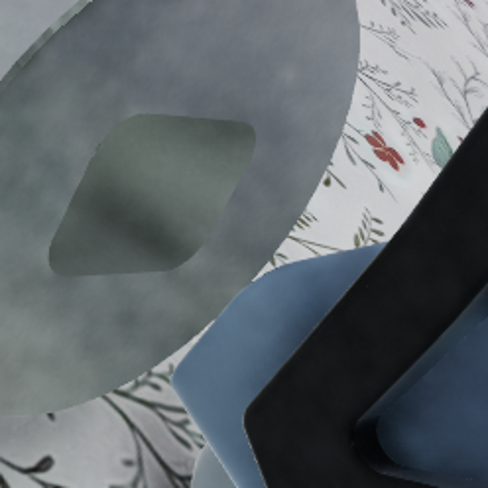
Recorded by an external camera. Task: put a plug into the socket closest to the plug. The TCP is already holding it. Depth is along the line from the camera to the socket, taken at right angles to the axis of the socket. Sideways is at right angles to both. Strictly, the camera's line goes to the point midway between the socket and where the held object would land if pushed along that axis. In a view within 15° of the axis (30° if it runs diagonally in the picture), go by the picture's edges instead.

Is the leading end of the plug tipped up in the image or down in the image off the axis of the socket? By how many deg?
13.5° up
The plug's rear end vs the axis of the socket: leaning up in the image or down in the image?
down
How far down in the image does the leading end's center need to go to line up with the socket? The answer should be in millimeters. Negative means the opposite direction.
0
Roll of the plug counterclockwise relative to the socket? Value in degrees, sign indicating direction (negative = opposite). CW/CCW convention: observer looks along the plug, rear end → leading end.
11.1
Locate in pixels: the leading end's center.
(295, 306)
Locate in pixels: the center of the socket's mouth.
(156, 198)
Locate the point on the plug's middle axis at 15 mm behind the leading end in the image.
(370, 400)
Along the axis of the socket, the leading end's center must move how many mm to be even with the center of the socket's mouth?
28 mm
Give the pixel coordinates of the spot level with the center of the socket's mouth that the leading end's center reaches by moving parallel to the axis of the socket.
(158, 197)
